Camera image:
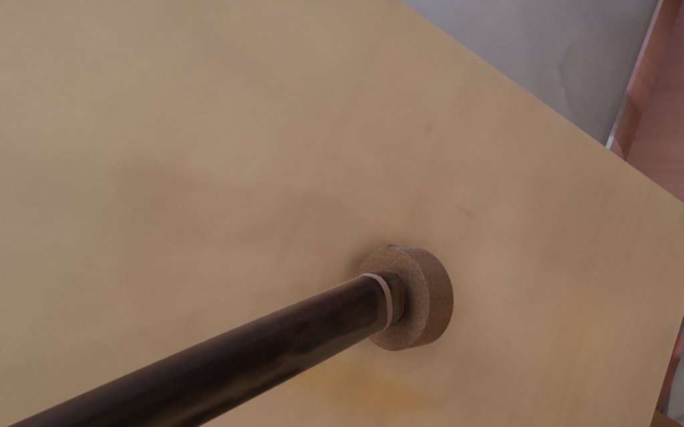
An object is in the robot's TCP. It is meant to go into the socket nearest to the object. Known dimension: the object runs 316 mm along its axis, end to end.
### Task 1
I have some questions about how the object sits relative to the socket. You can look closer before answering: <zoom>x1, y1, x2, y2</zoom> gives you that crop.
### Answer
<zoom>220, 157, 490, 427</zoom>
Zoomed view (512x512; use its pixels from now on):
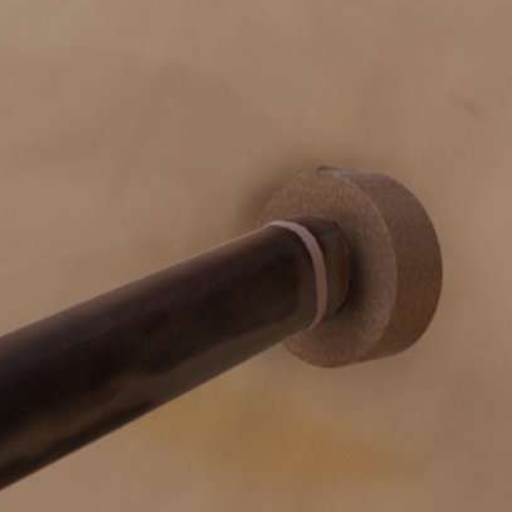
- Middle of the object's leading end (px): [321, 260]
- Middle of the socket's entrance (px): [317, 268]
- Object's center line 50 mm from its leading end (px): [212, 312]
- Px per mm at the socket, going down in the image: 3.2
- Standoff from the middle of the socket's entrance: 7 mm
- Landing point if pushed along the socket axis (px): [337, 258]
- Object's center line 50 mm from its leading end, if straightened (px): [196, 271]
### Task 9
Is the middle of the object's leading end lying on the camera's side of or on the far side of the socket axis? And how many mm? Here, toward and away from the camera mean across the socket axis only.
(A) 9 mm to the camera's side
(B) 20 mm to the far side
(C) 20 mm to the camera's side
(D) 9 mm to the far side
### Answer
A
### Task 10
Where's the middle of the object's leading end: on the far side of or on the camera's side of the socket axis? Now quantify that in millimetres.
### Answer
Camera's side, 9 mm
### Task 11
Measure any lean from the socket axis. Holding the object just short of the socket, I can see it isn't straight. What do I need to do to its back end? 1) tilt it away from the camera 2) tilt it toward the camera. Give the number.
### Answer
1
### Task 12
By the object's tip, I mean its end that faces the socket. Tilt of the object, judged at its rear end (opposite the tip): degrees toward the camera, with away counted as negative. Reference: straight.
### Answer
4°
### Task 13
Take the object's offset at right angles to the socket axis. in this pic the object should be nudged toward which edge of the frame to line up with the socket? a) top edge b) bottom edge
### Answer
b
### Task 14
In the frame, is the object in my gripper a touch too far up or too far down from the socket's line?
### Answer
up
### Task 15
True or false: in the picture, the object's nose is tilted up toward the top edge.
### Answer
True
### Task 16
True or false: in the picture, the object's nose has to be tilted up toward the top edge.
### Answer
False
